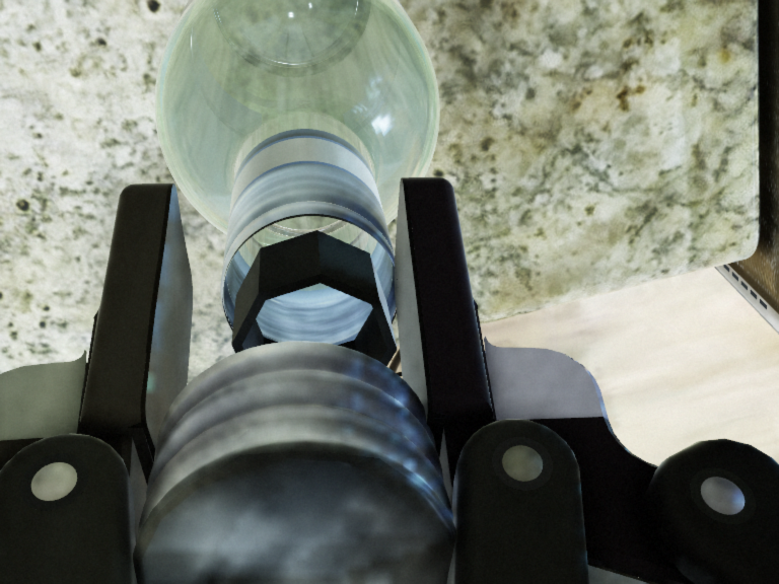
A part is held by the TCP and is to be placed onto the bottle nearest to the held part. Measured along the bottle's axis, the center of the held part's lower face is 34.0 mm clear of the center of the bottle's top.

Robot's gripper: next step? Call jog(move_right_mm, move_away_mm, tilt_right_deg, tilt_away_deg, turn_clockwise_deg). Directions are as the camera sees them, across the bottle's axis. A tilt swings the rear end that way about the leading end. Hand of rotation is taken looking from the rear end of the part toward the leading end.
jog(2.8, 8.0, 0, 1, 0)

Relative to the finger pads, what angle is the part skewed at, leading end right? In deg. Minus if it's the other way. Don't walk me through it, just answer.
0
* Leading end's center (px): (297, 454)
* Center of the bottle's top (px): (315, 347)
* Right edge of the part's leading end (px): (432, 445)
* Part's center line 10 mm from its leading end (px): (298, 518)
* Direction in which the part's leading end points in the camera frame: [-0.11, -0.47, 0.88]
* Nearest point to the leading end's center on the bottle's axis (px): (325, 507)
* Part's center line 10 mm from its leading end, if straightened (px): (299, 519)
